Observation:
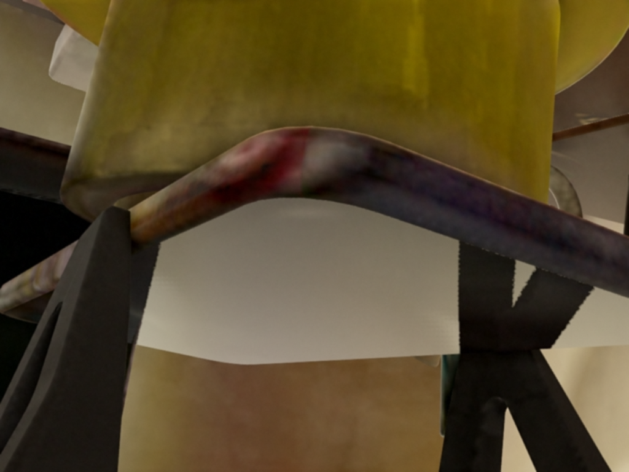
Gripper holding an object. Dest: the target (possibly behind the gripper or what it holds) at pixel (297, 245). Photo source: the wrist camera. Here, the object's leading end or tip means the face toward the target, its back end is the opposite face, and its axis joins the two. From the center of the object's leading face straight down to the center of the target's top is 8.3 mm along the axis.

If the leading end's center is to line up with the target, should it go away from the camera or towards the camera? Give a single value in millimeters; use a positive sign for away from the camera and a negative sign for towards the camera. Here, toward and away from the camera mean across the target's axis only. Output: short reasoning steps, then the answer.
Leading end at (262, 285), target at (297, 245)
Gap along the axis ≈ 8.3 mm
Pushed straight on, it lands at (268, 246)
Its miss has a component of 5.0 px away from the camera
Scale that way ≈ 0.88 px/mm
Offset = 5.0 / 0.88 = 5.7 mm
Final answer: -5.7

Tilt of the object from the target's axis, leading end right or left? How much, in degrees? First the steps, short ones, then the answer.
Leading end at (262, 285)
10 mm back along its center line: (254, 332)
If it were straight, that would be at (253, 333)
The difference has a component of 0.2 px right
At about 4.92 px/mm, that's 0.2 / 4.92 = 0.0 mm
Its back end leans asin(0.0 / 10) = 0° that way
Final answer: 0°

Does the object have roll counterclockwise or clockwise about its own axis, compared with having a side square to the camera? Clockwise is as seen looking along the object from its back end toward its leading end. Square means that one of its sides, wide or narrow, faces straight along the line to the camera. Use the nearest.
Clockwise

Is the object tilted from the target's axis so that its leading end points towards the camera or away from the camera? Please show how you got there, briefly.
If it were straight, the object would be seen about 83° from end-on
It's seen about 78° from end-on
Its back end leans 83 - 78 = 5° towards the camera, so its leading end points away from the camera
Final answer: Away

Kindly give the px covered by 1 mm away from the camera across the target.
0.9

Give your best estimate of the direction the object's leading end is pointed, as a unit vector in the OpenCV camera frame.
[0.14, -0.95, 0.29]

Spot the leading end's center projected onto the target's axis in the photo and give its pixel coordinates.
(291, 286)
